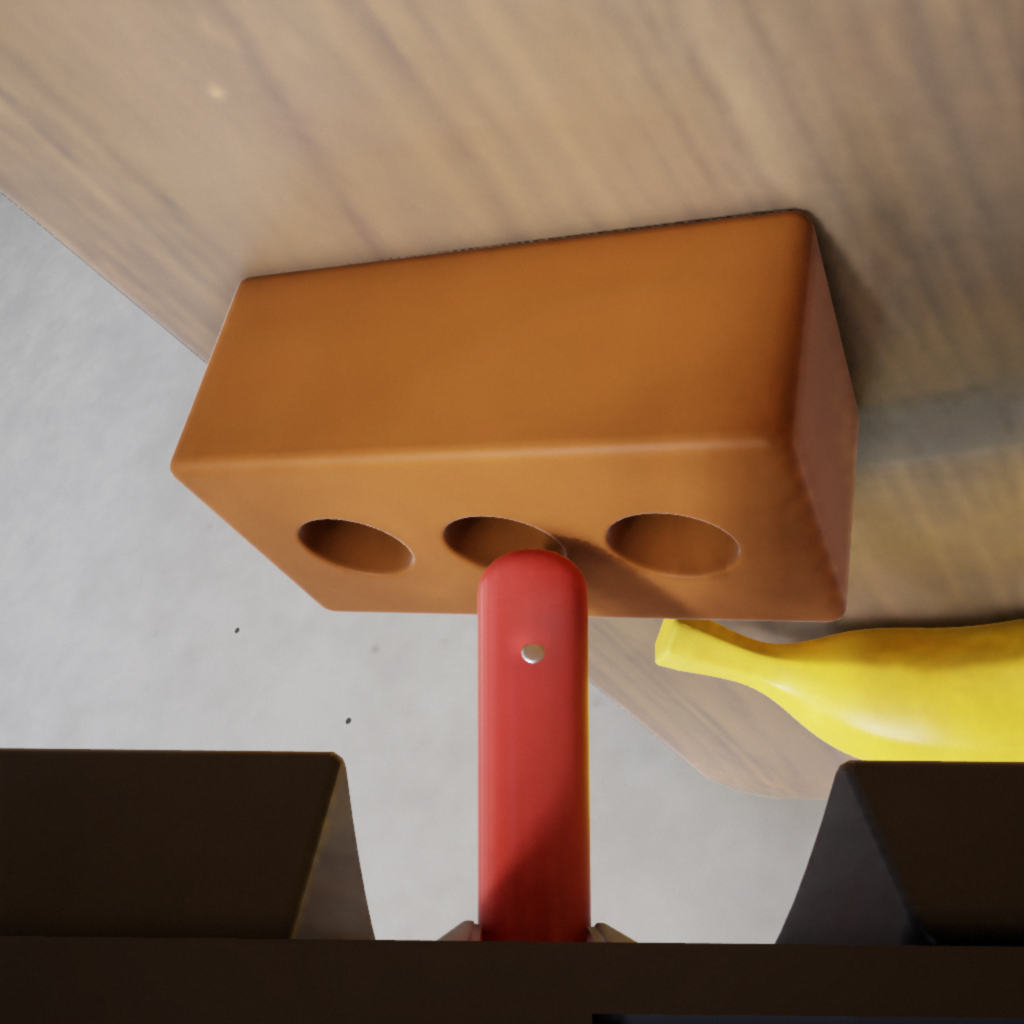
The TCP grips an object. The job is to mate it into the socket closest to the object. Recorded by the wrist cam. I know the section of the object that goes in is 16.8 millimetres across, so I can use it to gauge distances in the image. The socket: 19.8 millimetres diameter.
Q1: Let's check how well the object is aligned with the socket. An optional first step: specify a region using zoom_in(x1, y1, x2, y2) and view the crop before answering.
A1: zoom_in(250, 290, 820, 860)
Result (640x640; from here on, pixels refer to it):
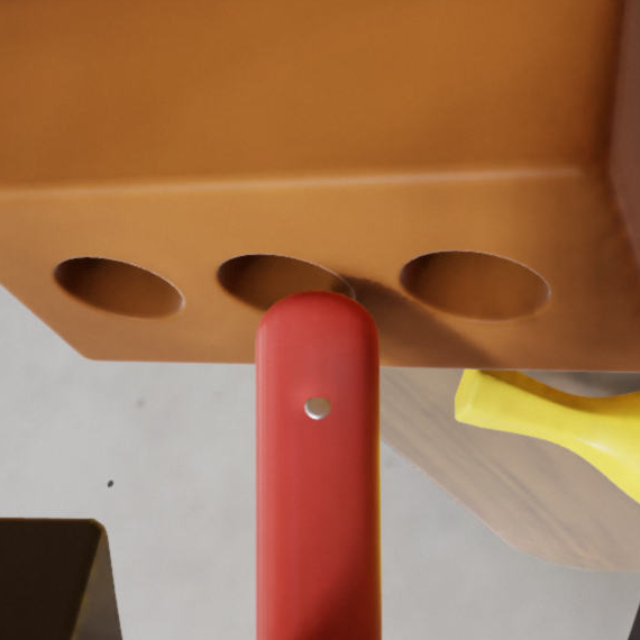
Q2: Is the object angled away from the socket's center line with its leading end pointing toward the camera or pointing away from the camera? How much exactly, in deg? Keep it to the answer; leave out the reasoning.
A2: away, 1°
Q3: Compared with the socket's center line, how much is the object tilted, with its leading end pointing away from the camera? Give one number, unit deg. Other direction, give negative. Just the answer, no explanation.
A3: 1
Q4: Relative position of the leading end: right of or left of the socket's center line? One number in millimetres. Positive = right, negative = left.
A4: 4.6
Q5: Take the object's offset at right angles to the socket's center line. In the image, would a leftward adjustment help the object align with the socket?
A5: Yes
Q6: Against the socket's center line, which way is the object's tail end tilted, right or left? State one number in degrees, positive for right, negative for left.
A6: 10
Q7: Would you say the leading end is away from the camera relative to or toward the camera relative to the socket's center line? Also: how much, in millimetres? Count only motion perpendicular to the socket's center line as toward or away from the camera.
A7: toward, 5.4 mm
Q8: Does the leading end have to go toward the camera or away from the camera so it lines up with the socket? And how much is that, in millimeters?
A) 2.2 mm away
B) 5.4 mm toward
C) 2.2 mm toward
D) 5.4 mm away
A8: D
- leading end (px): x=317, y=300
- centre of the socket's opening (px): x=285, y=289
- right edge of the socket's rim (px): x=354, y=302
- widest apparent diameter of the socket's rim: 139 px
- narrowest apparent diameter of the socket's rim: 60 px
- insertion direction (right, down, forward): [0.18, -0.87, 0.46]
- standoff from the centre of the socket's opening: 3.4 mm
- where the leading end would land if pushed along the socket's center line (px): x=321, y=278
